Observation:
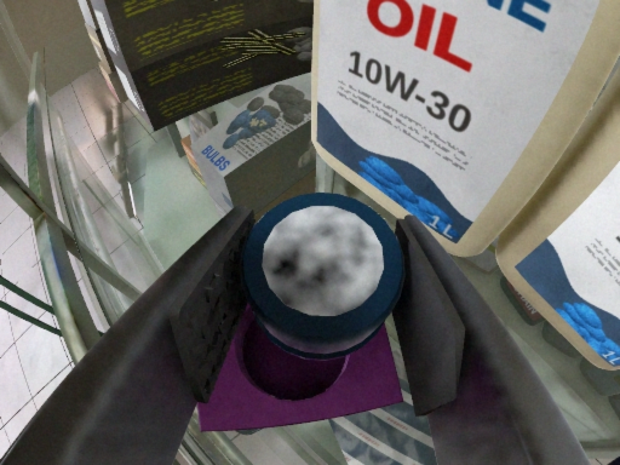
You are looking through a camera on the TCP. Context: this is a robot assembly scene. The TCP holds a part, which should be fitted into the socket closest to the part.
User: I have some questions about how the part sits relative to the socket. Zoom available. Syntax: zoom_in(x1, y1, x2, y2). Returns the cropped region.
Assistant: zoom_in(170, 205, 430, 465)
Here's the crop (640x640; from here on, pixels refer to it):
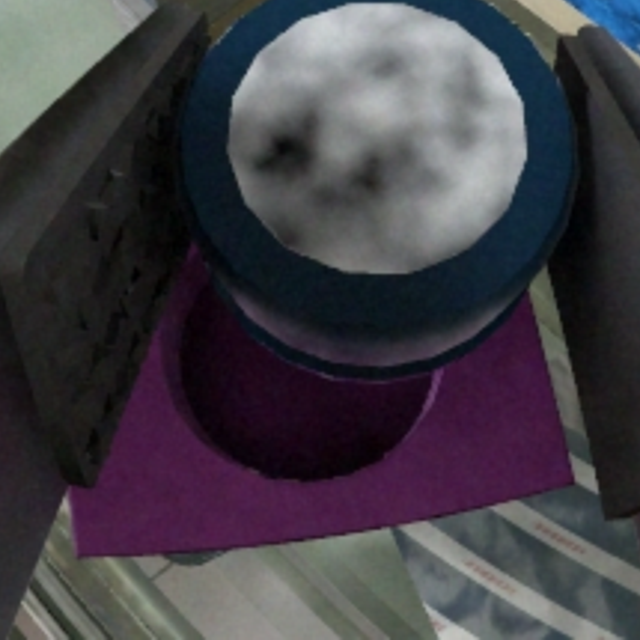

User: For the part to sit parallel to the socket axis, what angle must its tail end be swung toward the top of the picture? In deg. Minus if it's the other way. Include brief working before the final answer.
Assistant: Lower end at [371, 214]
20 mm back along its center line: [376, 149]
If it were straight, that would be at [378, 144]
The difference has a component of 4.9 px toward the bottom of the picture
At about 9.18 px/mm, that's 4.9 / 9.18 = 0.5 mm
Its tail end leans asin(0.5 / 20) = 1° that way, so its lower end points toward the top of the picture
=> 1

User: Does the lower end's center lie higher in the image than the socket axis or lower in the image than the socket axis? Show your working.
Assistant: Lower end at [371, 214], socket at [301, 339]
Gap along the axis ≈ 26.9 mm
Pushed straight in, it lands at [365, 272]
Its miss has a component of 67.5 px toward the top of the picture
Scale that way ≈ 6.23 px/mm
Offset = 67.5 / 6.23 = 10.8 mm
=> Higher

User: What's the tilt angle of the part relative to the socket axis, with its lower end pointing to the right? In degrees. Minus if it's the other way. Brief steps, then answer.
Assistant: Lower end at [371, 214]
20 mm back along its center line: [376, 149]
If it were straight, that would be at [378, 144]
The difference has a component of 2.0 px to the left
At about 10.16 px/mm, that's 2.0 / 10.16 = 0.2 mm
Its tail end leans asin(0.2 / 20) = 1° that way, so its lower end points to the right
=> 1

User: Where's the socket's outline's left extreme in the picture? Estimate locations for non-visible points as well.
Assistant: [159, 334]

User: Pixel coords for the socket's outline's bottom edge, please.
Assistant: [299, 482]

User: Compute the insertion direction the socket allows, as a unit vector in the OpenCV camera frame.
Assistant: [0.00, 0.52, 0.85]

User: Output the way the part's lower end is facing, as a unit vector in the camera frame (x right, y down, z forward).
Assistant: [0.01, 0.50, 0.87]
